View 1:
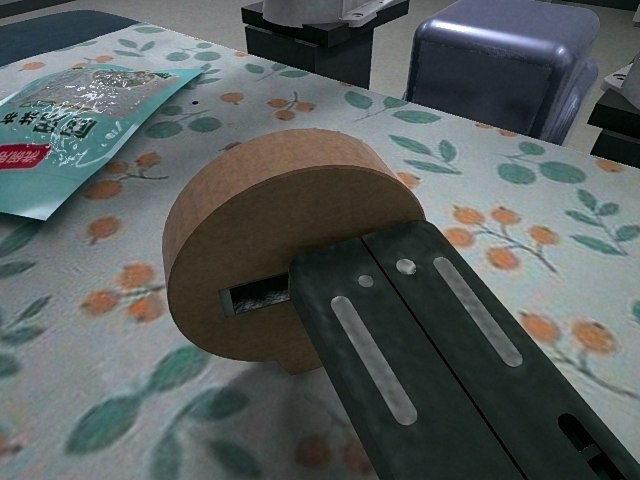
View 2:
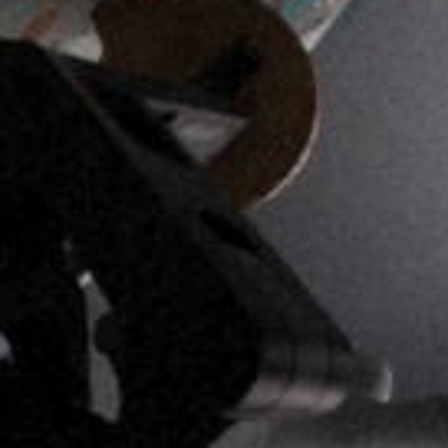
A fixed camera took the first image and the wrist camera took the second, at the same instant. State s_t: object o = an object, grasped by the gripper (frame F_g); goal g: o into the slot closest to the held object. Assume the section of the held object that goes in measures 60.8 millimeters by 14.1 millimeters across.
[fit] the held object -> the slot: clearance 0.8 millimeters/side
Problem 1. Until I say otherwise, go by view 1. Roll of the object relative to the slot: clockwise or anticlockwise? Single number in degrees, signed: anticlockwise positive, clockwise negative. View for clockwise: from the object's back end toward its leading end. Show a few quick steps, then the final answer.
Across its leading end, its midline runs from (289, 269) to (416, 229)
Matched to the slot, that would run from (289, 271) to (417, 227)
So it's rolled about 2° clockwise
=> -2
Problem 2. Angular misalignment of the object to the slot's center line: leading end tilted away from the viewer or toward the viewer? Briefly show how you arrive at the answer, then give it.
Leading end at (356, 248)
50 mm back along its center line: (432, 361)
If it were straight, that would be at (421, 357)
The difference has a component of 10.2 px away from the viewer
At about 1.42 px/mm, that's 10.2 / 1.42 = 7.2 mm
Its back end leans asin(7.2 / 50) = 8° that way, so its leading end points toward the viewer
=> toward
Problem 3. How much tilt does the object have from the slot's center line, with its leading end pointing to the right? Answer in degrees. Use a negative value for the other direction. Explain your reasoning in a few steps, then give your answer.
Leading end at (356, 248)
50 mm back along its center line: (432, 361)
If it were straight, that would be at (421, 357)
The difference has a component of 10.0 px to the right
At about 3.26 px/mm, that's 10.0 / 3.26 = 3.1 mm
Its back end leans asin(3.1 / 50) = 4° that way, so its leading end points to the left
=> -4
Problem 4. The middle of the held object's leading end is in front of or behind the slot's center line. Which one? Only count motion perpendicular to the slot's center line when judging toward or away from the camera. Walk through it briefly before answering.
View 1: leading end at (356, 248), slot at (308, 281)
View 2: leading end at (194, 153), slot at (200, 99)
Let g be the gap along the axis, d the offset away from view 1's camera, and s the offset to the right in view 1
s ≈ 22.8 mm
In view 1 it looks -4.1 mm out along the axis: 0.77 g + 0.63 d - 0.05 s = -4.1
In view 2 it looks -5.9 mm out along the axis: 0.22 g + 0.97 d + 0.13 s = -5.9
Solving: g = 4.5 mm, d = -10.1 mm
=> in front
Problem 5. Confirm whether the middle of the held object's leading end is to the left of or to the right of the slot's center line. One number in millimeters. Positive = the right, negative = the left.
22.8
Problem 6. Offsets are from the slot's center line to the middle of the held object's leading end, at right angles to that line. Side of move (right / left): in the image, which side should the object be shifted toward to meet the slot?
Left
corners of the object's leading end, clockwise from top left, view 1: (290, 257), (420, 217), (412, 240), (289, 281)
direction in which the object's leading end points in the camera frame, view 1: [-0.42, -0.70, 0.58]
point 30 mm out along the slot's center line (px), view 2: (186, 94)
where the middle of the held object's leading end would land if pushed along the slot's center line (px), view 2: (196, 153)
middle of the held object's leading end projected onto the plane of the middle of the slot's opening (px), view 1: (352, 240)
